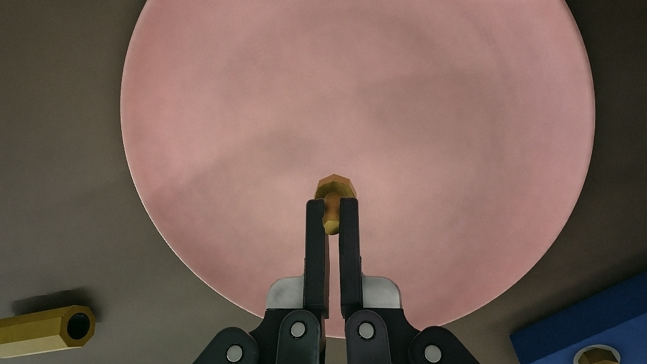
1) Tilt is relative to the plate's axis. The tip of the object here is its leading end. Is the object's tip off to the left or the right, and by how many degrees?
The left, 4°

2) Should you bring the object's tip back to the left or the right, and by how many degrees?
The right, 4°

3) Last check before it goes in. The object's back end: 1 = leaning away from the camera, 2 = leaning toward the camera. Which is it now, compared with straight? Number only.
2

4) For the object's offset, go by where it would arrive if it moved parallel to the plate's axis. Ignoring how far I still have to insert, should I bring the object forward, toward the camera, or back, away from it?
I should bring it forward.

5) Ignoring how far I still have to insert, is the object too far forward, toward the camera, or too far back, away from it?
It's too far back.

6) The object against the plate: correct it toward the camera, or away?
toward the camera
